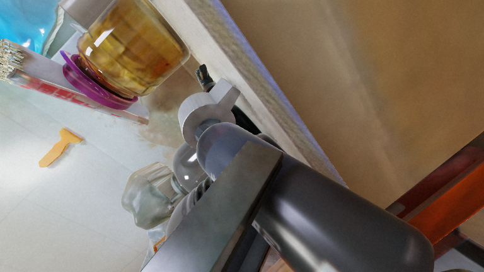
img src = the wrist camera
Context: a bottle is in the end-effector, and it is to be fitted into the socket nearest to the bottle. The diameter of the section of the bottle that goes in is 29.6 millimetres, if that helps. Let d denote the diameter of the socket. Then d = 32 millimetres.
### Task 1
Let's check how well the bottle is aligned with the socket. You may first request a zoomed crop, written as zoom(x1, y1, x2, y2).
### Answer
zoom(140, 90, 250, 200)
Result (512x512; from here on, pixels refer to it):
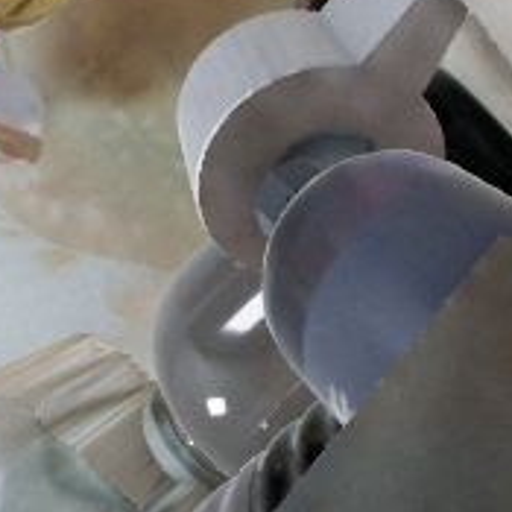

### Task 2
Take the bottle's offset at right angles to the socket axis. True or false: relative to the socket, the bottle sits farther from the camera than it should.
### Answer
False

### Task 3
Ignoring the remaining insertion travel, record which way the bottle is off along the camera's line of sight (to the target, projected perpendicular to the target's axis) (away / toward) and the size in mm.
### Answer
Toward, 13 mm
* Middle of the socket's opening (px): (329, 183)
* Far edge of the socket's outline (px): (350, 226)
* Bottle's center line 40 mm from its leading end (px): (397, 281)
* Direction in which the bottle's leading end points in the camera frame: [-0.65, -0.41, 0.64]
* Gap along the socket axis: 19 mm
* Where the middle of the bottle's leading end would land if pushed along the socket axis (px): (277, 158)
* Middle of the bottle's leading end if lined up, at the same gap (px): (351, 223)
